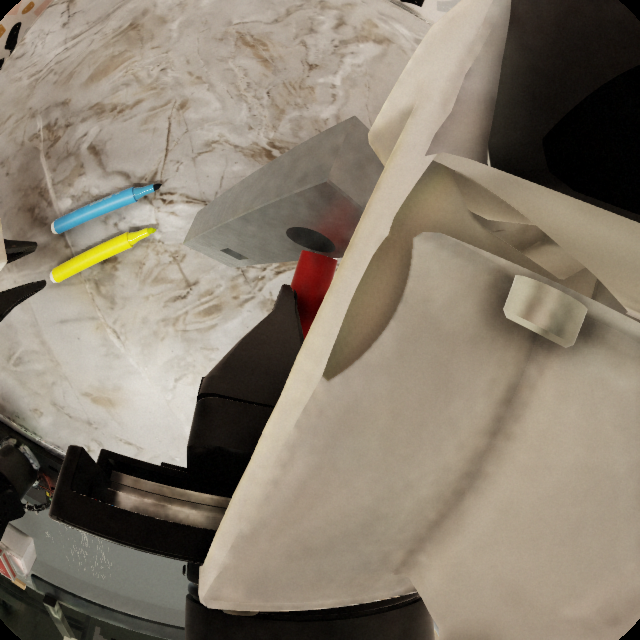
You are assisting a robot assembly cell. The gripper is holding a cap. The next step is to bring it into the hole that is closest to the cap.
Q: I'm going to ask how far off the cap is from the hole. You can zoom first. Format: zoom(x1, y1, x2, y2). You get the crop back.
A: zoom(240, 210, 400, 370)
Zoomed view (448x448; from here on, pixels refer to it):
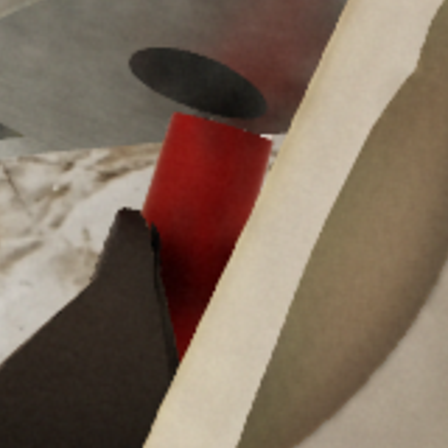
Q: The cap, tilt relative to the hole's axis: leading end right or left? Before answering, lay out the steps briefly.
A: Leading end at (223, 126)
20 mm back along its center line: (185, 257)
If it were straight, that would be at (177, 253)
The difference has a component of 9.8 px right
At about 6.91 px/mm, that's 9.8 / 6.91 = 1.4 mm
Its tail end leans asin(1.4 / 20) = 4° that way, so its leading end points left
Answer: Left
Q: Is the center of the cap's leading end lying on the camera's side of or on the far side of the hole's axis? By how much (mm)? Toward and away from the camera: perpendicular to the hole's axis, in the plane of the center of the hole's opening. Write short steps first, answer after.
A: Leading end at (223, 126), hole at (197, 84)
Gap along the axis ≈ 3.3 mm
Pushed straight in, it lands at (230, 107)
Its miss has a component of 9.9 px away from the camera
Scale that way ≈ 2.42 px/mm
Offset = 9.9 / 2.42 = 4.1 mm
Answer: Far side, 4.1 mm
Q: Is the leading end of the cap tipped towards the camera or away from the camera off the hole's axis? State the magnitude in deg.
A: Towards, 15°
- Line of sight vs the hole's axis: 69°
